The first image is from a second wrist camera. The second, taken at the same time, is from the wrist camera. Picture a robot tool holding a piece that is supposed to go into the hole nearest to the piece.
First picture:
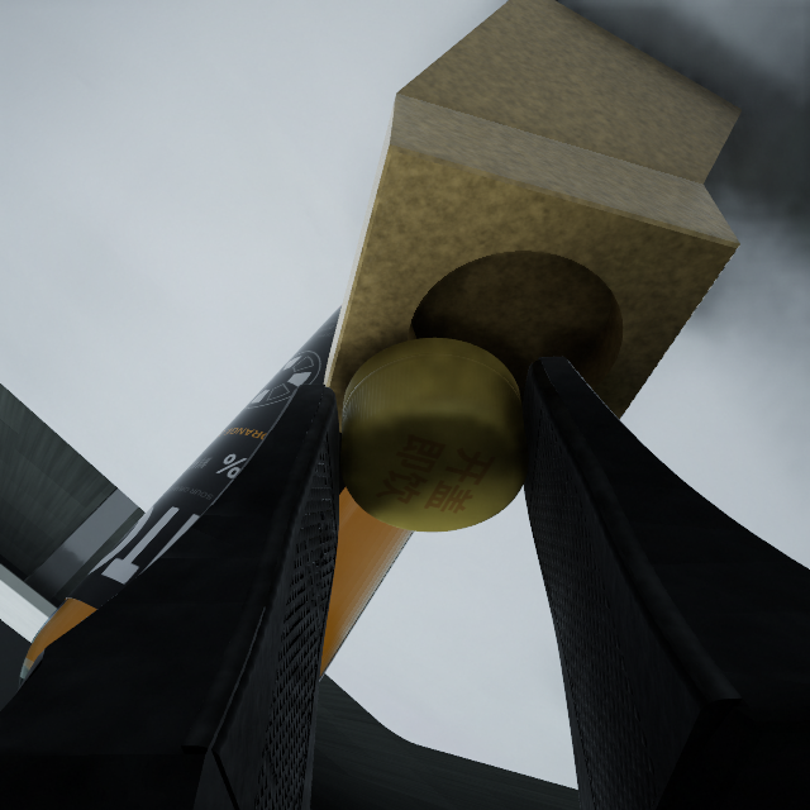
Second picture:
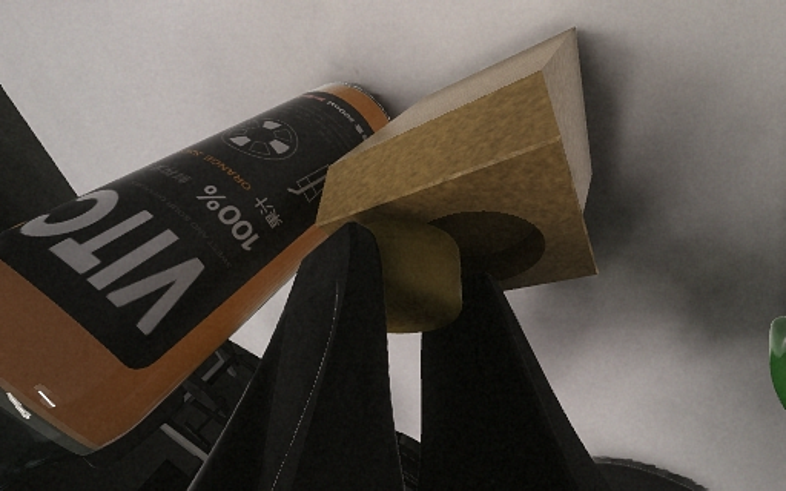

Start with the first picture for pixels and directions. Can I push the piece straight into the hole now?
Not yet. Swing the piece's back end 3 deg left, pivoting on its leading end. Shift the piece 14 mm right and 12 mm towards the camera. Then slide it straight in.
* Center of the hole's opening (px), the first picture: x=513, y=344
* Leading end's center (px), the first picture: x=431, y=408
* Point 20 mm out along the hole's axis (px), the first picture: x=524, y=431
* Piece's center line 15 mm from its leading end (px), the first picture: x=434, y=470
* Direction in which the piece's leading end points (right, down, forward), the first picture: [0.00, -0.66, 0.75]
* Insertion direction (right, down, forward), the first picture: [0.04, -0.68, 0.73]
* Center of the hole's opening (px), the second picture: x=472, y=253
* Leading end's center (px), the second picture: x=398, y=255
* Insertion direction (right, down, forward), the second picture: [0.07, -0.84, 0.54]
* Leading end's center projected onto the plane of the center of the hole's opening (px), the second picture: x=398, y=252
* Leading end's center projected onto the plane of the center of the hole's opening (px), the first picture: x=431, y=404
